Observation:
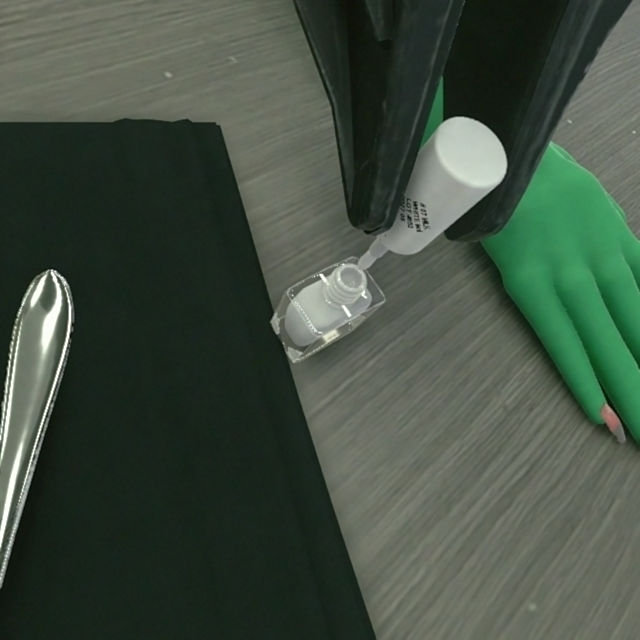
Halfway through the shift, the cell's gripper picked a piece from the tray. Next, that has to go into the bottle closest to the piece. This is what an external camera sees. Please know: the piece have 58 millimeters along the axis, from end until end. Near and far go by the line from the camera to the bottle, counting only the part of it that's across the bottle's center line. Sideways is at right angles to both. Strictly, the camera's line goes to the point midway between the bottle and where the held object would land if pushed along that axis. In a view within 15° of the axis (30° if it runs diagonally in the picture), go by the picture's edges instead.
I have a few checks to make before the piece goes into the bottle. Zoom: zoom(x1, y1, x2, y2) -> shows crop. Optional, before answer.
zoom(310, 220, 420, 330)
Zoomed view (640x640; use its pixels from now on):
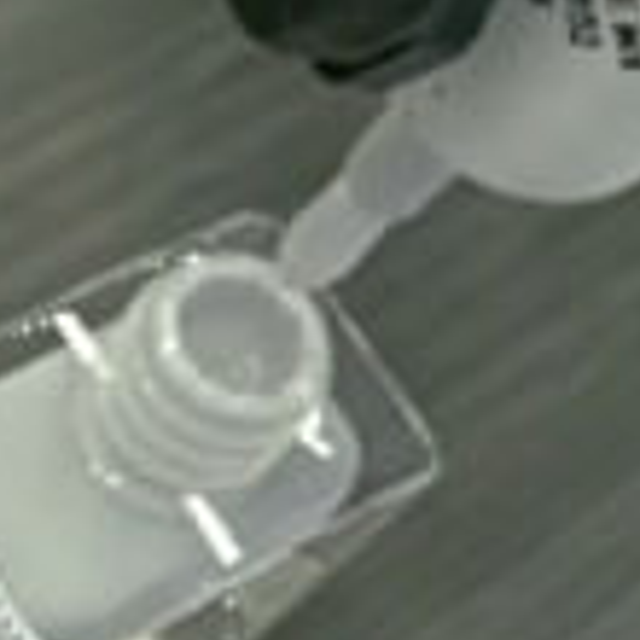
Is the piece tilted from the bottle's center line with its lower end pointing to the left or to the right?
Left
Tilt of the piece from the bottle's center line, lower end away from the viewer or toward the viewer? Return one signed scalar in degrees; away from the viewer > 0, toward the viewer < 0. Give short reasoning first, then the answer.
If it were straight, the piece would be seen about 36° from end-on
It's seen about 32° from end-on
Its rear end leans 36 - 32 = 4° toward the viewer, so its lower end points away from the viewer
Final answer: 4
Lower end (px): (291, 275)
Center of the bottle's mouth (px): (243, 333)
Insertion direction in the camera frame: [-0.29, 0.37, 0.88]
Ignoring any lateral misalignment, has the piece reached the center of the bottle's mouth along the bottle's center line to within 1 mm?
No
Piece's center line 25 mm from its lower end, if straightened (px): (502, 7)
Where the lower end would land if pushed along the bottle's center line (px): (246, 332)
